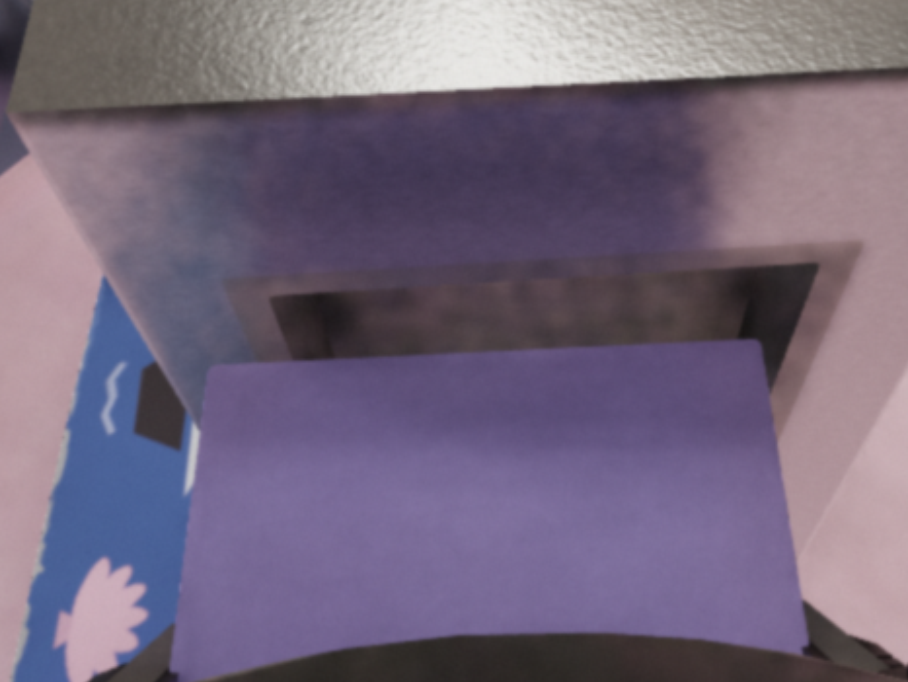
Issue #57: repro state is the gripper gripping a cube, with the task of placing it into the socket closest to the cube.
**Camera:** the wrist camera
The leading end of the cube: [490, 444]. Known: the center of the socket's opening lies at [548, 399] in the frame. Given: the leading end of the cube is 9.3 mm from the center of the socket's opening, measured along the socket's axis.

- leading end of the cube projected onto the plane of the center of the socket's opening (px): [487, 388]

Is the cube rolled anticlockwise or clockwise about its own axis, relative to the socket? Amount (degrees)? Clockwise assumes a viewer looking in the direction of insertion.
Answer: 2.2 degrees clockwise

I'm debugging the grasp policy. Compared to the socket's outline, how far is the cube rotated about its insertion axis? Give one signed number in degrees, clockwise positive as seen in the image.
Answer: 2.2°
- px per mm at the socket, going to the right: 6.3
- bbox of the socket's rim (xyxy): [267, 262, 821, 500]

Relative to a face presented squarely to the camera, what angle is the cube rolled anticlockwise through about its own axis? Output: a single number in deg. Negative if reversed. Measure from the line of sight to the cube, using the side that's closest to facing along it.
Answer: -0.8

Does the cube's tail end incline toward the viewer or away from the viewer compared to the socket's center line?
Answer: away

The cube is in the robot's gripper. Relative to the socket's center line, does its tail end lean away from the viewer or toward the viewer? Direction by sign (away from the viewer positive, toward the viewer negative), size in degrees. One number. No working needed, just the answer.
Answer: 3.2

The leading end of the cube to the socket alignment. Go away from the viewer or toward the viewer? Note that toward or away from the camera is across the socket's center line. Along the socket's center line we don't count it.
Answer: away
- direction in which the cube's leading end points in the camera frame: [-0.08, -0.85, 0.51]
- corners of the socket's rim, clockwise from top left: [267, 296], [821, 262], [744, 471], [347, 500]
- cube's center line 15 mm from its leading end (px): [494, 545]
